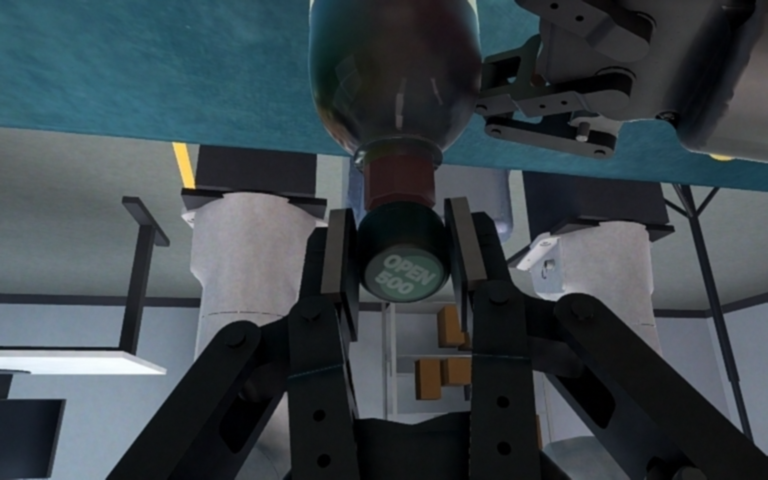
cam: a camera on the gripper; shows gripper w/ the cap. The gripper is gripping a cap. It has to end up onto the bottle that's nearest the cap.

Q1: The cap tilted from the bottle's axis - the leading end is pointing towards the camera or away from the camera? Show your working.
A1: If it were straight, the cap would be seen about 69° from end-on
It's seen about 42° from end-on
Its back end leans 69 - 42 = 27° towards the camera, so its leading end points away from the camera
So: away
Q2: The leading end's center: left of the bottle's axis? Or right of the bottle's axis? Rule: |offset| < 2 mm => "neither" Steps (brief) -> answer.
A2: Leading end at [401, 234], bottle at [399, 206]
Gap along the axis ≈ 10.2 mm
Pushed straight on, it lands at [400, 207]
Its miss has a component of 0.9 px right
Scale that way ≈ 2.91 px/mm
Offset = 0.9 / 2.91 = 0.3 mm
So: neither
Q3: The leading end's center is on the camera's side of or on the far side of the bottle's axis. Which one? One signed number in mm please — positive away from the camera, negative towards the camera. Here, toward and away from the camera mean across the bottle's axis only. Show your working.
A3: Leading end at [401, 234], bottle at [399, 206]
Gap along the axis ≈ 10.2 mm
Pushed straight on, it lands at [400, 207]
Its miss has a component of 0.3 px away from the camera
Scale that way ≈ 1.2 px/mm
Offset = 0.3 / 1.2 = 0.2 mm
So: 0.2
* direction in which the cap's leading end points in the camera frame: [-0.02, -0.68, 0.74]
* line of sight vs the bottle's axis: 66 degrees
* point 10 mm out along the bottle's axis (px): [400, 234]
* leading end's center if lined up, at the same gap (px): [400, 234]
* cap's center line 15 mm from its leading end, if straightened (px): [402, 277]
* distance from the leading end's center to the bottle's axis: 0.4 mm
